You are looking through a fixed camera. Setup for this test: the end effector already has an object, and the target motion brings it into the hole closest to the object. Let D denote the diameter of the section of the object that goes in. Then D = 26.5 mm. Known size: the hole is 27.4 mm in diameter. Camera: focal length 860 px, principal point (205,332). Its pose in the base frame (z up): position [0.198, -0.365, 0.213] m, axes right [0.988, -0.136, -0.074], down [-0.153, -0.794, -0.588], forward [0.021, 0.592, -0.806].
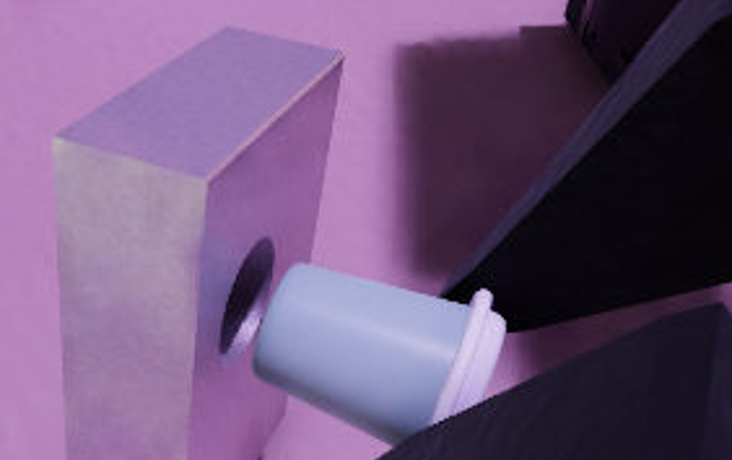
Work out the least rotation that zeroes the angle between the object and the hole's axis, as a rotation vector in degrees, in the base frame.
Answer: [-3, -4, -1]
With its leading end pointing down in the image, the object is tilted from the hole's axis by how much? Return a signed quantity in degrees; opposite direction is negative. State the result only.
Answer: -2
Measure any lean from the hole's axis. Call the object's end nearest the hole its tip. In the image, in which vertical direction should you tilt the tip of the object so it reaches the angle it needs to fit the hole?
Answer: Down
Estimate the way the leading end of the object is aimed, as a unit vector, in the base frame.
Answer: [-0.84, 0.54, 0.09]
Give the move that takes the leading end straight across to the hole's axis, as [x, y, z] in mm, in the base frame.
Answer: [0.9, 1.4, 0.3]
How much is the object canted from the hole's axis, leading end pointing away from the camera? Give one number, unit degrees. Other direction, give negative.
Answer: -5
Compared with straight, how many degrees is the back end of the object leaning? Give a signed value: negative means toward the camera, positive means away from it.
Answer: +5°
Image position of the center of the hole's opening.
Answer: (248,302)
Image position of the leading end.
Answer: (273,318)
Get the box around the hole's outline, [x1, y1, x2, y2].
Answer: [219, 237, 274, 365]
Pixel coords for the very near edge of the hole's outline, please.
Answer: (229,295)
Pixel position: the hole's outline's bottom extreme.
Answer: (226,366)
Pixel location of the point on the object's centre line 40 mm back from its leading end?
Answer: (468,392)
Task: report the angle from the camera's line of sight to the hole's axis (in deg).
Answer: 74°
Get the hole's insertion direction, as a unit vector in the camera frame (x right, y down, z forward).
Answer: [-0.90, -0.31, 0.31]
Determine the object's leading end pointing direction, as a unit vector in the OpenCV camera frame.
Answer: [-0.91, -0.35, 0.23]
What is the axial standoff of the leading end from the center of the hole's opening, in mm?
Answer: 6.3 mm
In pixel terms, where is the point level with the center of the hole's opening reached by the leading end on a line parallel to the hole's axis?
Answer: (244,309)
